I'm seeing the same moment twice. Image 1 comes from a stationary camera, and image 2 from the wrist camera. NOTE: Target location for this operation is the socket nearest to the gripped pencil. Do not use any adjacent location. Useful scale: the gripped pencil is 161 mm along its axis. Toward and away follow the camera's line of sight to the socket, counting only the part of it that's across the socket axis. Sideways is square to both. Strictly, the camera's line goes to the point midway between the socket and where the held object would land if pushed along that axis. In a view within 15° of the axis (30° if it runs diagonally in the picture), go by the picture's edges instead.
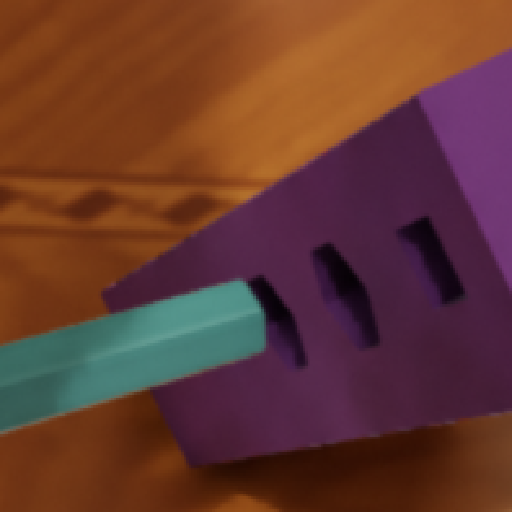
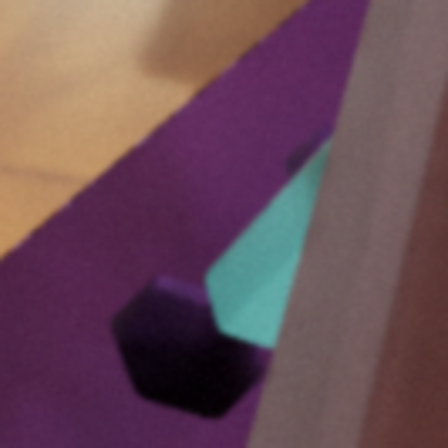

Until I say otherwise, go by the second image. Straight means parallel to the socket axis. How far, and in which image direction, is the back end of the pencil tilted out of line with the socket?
7° to the right
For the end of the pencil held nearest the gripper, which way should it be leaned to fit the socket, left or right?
left
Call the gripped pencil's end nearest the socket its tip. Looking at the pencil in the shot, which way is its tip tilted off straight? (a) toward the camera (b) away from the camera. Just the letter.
b
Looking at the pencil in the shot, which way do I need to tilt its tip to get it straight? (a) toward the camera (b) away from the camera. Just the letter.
a
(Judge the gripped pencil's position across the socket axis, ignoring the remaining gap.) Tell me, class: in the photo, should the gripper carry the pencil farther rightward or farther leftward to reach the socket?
It should carry it farther leftward.
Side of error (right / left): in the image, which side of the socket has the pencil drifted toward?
Right
